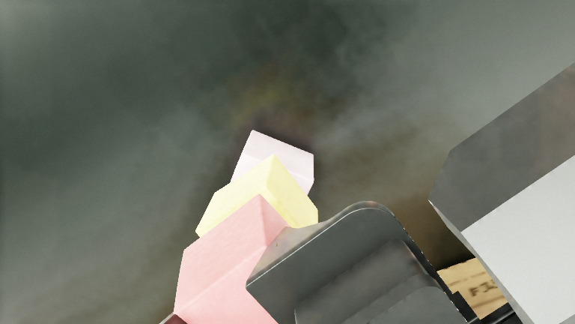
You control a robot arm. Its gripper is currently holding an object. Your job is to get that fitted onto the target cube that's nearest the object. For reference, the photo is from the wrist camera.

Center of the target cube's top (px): (256, 242)
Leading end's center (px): (252, 252)
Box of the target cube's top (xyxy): [193, 185, 319, 293]
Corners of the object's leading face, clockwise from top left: (183, 248), (259, 190), (318, 256), (247, 308)
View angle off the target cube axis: 33°
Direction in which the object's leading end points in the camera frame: [-0.12, -0.36, 0.92]
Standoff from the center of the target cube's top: 7.3 mm
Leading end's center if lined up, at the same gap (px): (253, 253)
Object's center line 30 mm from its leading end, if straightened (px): (239, 308)
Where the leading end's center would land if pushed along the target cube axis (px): (255, 242)
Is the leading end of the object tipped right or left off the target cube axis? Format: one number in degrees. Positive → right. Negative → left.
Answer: -10
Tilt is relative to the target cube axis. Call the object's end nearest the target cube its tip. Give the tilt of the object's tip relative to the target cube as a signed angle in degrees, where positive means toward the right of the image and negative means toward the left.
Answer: -10°
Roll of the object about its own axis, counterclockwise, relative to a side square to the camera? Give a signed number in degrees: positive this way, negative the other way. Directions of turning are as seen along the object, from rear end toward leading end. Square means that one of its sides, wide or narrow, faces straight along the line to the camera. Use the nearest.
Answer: 35
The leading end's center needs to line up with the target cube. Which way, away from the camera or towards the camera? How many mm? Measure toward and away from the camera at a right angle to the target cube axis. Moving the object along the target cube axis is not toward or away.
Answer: Away, 0.2 mm
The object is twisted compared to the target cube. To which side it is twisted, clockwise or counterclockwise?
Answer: Counterclockwise
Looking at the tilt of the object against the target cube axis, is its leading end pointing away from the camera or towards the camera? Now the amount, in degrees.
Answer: Away, 3°
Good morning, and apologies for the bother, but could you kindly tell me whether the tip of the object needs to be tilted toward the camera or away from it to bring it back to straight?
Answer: Toward
